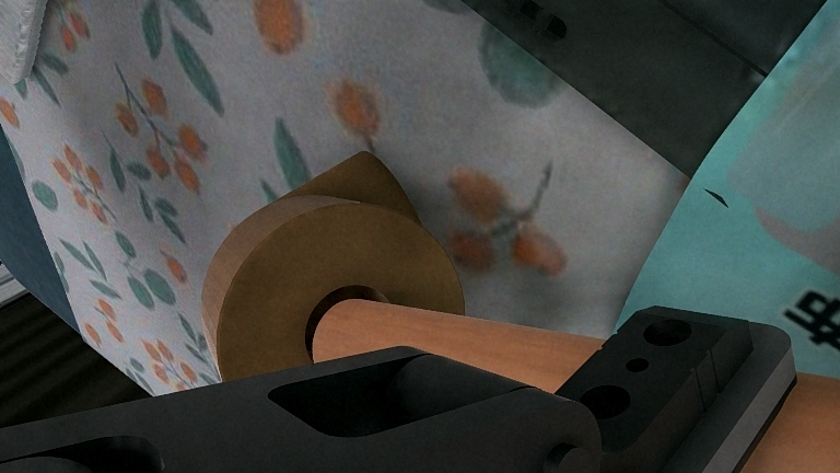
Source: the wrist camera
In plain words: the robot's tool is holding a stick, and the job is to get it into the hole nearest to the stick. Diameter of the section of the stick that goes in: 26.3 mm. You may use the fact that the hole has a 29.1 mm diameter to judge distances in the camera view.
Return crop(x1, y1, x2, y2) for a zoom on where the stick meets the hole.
crop(240, 230, 450, 440)
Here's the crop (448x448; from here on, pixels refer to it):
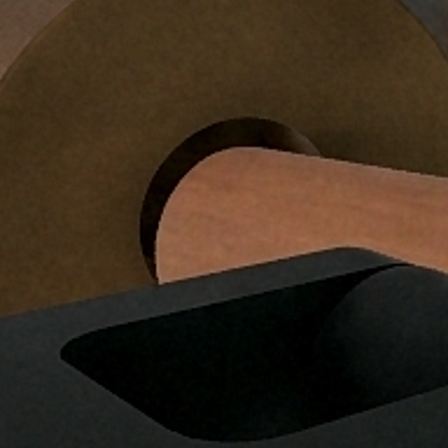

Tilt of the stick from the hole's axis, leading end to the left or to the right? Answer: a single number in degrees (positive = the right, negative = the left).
-16.3

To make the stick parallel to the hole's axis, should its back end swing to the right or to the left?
Left

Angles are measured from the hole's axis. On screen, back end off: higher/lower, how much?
Higher, 4.1°

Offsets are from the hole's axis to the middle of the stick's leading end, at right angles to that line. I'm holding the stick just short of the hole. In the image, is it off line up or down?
down

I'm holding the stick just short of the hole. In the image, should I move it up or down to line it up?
up
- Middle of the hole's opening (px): (241,219)
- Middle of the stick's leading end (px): (228,238)
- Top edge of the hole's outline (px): (240,117)
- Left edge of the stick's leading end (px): (149,255)
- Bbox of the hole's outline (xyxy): [139, 117, 336, 319]
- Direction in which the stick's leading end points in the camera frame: [-0.66, -0.02, 0.75]
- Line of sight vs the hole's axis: 24.3°
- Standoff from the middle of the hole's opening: 3 mm
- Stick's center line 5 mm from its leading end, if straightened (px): (240,248)
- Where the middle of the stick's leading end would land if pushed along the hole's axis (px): (221,232)
